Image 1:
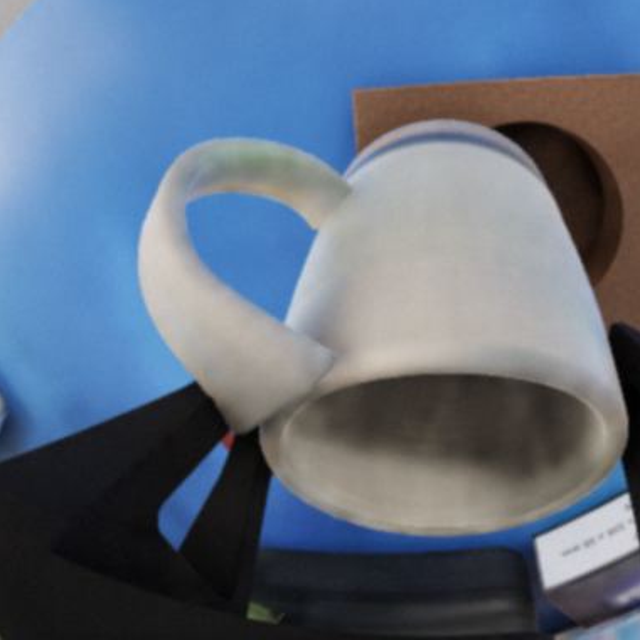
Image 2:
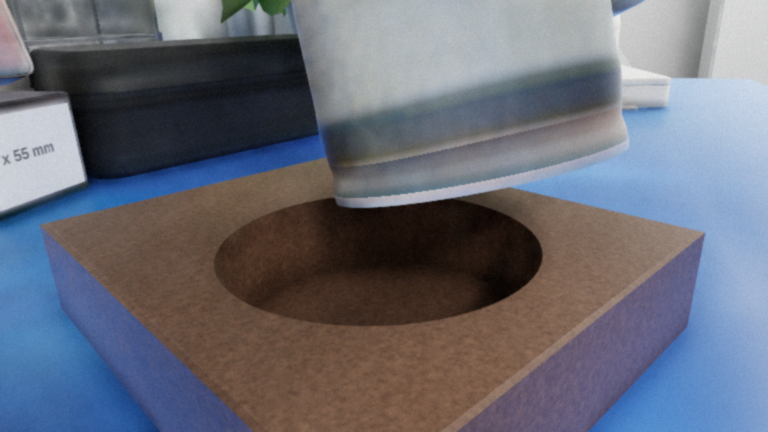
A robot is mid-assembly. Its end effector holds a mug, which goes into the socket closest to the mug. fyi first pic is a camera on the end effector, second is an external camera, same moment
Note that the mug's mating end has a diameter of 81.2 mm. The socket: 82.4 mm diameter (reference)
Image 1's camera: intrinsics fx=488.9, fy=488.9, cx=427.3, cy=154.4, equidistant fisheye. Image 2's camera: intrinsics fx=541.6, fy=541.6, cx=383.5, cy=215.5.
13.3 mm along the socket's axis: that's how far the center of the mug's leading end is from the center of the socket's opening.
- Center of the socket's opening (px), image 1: (525, 226)
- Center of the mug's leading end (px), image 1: (442, 225)
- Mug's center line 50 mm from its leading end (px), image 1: (446, 314)
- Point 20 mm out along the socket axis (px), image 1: (534, 240)
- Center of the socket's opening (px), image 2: (378, 241)
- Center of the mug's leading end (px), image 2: (474, 171)
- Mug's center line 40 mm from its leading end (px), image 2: (448, 27)
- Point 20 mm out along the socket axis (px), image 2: (375, 167)
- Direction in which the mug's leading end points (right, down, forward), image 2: [0.21, 0.96, 0.16]
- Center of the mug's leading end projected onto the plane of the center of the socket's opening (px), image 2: (473, 215)
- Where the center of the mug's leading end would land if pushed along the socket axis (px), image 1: (442, 217)
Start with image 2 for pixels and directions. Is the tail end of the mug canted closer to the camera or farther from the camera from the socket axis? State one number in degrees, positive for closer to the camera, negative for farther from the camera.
-9.7
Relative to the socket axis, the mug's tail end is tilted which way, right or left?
Left
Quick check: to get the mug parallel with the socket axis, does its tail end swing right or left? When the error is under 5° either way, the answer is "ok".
Right
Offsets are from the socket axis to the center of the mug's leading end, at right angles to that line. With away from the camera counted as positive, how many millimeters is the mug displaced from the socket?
20.0 mm
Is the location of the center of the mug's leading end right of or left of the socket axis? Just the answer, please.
Right
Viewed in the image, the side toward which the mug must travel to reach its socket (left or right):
Left
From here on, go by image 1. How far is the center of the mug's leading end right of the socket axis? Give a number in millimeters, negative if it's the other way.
-29.8
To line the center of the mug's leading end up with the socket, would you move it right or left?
Right
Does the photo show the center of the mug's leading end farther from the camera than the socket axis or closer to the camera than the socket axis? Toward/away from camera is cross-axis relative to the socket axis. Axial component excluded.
Closer
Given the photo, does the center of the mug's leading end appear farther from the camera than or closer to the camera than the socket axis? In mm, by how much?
Closer, 14.0 mm
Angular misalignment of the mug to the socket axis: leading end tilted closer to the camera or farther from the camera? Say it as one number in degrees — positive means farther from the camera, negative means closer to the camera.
-14.6
